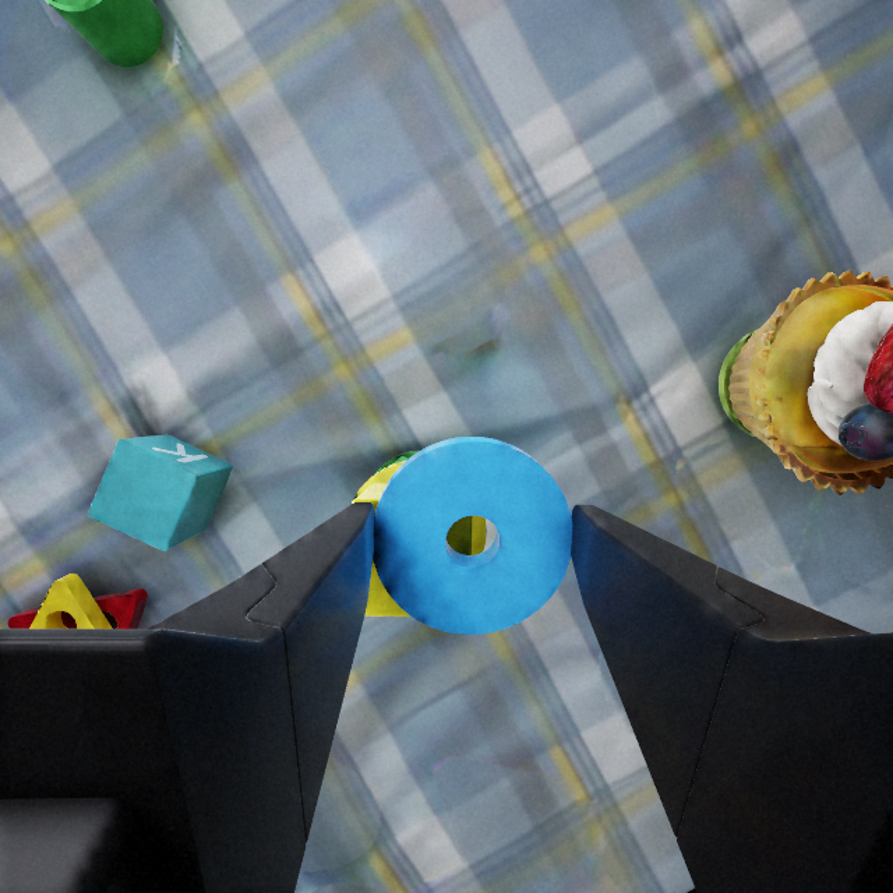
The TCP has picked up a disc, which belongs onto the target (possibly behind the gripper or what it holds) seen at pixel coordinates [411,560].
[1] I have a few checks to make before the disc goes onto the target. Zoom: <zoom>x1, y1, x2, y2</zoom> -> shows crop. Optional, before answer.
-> <zoom>260, 210, 700, 650</zoom>
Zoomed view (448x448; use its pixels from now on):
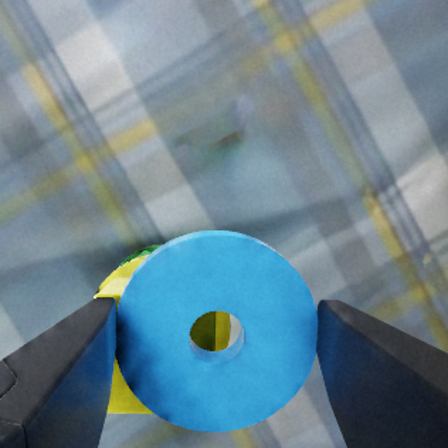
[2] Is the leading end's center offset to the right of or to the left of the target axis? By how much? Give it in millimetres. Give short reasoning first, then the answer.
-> Leading end at (214, 325), target at (154, 356)
Gap along the axis ≈ 8.7 mm
Pushed straight on, it lands at (212, 316)
Its miss has a component of 54.1 px to the right
Scale that way ≈ 4.08 px/mm
Offset = 54.1 / 4.08 = 13.3 mm
So: 13.3 mm right
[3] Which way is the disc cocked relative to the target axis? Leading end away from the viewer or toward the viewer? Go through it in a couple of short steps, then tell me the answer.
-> If it were straight, the disc would be seen about 14° from end-on
It's seen about 20° from end-on
Its rear end leans 20 - 14 = 6° away from the viewer, so its leading end points toward the viewer
So: toward
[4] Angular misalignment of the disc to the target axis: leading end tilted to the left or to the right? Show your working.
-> Leading end at (214, 325)
10 mm back along its center line: (217, 342)
If it were straight, that would be at (215, 337)
The difference has a component of 2.7 px to the right
At about 4.82 px/mm, that's 2.7 / 4.82 = 0.6 mm
Its rear end leans asin(0.6 / 10) = 3° that way, so its leading end points to the left
So: left
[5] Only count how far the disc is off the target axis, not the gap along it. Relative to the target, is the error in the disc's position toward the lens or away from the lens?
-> Toward the lens
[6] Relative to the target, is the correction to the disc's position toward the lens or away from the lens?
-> Away from the lens
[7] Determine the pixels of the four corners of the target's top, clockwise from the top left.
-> (94, 294), (218, 298), (214, 418), (92, 413)
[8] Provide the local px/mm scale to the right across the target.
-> 4.1
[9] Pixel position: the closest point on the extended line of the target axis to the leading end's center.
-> (151, 368)
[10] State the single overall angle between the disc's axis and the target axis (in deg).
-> 6
